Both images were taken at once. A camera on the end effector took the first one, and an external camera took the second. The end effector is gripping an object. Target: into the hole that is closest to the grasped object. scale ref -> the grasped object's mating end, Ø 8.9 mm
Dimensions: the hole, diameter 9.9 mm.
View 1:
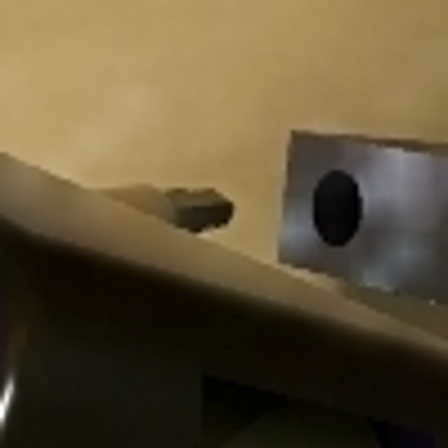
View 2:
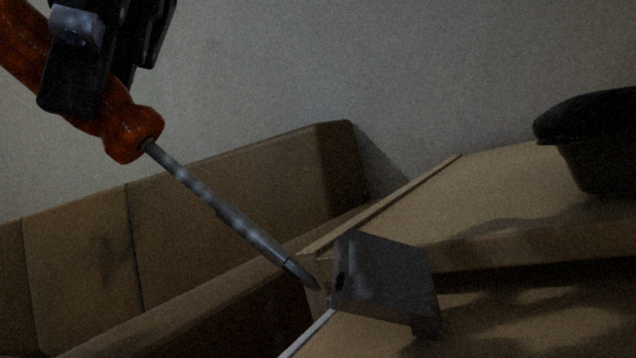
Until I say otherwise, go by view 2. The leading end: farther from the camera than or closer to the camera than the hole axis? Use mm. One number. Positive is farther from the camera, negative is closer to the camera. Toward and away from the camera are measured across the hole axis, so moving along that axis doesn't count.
-4.4

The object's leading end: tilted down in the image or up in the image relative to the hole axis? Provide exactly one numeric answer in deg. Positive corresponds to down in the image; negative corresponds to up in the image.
25

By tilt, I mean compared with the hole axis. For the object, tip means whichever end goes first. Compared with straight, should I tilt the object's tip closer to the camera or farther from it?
Farther from the camera.

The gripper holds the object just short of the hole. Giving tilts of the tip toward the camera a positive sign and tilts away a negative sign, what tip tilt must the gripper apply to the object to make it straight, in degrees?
-8°

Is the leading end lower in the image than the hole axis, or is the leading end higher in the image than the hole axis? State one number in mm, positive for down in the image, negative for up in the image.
6.2

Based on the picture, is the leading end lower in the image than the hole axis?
yes
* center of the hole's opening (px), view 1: (336,208)
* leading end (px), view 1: (228,207)
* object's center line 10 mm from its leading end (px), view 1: (191,213)
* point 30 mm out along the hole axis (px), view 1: (143,195)
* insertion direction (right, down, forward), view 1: [0.90, 0.11, 0.42]
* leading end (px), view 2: (319,290)
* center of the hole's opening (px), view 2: (339,281)
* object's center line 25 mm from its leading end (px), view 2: (279,256)
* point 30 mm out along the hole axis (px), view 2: (283,267)
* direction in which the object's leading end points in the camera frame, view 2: [0.76, 0.65, 0.06]
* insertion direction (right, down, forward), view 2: [0.90, 0.29, 0.31]
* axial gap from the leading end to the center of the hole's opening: 11.4 mm
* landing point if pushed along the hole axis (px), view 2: (340,295)
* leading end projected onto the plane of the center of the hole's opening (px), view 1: (299,212)

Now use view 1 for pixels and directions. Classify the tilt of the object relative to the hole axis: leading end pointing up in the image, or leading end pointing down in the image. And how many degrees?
6° up

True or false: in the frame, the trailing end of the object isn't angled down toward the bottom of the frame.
False

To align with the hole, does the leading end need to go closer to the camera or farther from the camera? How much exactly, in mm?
7.5 mm closer

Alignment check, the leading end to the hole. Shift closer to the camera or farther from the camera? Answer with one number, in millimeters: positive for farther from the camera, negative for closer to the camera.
-7.5
